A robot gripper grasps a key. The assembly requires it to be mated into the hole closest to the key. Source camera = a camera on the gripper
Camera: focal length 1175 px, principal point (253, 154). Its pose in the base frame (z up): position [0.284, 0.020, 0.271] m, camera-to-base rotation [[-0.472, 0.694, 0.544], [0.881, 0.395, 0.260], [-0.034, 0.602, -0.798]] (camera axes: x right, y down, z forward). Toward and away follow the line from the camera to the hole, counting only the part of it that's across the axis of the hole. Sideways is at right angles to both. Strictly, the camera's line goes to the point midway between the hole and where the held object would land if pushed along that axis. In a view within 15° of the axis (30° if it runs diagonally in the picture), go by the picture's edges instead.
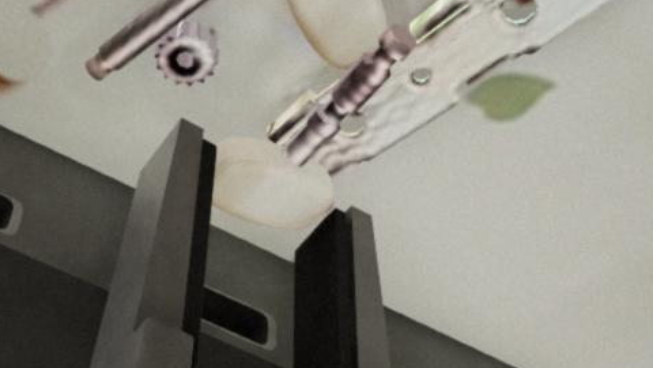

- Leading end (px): (244, 210)
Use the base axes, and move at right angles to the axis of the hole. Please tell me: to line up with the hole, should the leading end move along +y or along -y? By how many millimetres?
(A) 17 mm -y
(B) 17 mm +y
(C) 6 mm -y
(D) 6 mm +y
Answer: D
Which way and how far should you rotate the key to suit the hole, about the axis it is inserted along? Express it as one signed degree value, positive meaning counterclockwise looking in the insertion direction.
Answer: -13.6°
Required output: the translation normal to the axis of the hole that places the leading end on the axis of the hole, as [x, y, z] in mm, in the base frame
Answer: [0.3, 5.8, -0.6]
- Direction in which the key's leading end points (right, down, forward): [-0.56, 0.64, 0.53]
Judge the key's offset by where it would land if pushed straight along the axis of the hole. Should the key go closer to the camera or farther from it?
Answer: Farther
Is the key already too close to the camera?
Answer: Yes
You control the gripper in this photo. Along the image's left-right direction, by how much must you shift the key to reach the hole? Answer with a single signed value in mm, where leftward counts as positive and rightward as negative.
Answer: -5 mm
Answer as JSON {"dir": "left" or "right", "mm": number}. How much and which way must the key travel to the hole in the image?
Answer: {"dir": "right", "mm": 5}
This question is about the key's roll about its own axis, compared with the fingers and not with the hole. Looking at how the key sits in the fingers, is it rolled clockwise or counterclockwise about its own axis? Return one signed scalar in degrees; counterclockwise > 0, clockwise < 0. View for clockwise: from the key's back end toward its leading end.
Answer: 12.9
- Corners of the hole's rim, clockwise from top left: (147, 261), (268, 315), (267, 347), (143, 292)
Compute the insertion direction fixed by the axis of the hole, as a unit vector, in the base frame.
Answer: [1.00, -0.05, 0.00]
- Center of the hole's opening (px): (207, 304)
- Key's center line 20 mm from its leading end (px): (315, 132)
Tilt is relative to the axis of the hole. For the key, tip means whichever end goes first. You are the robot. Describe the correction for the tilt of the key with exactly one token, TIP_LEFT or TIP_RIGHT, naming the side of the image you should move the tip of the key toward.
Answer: TIP_RIGHT
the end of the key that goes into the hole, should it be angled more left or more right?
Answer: right
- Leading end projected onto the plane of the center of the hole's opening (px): (178, 293)
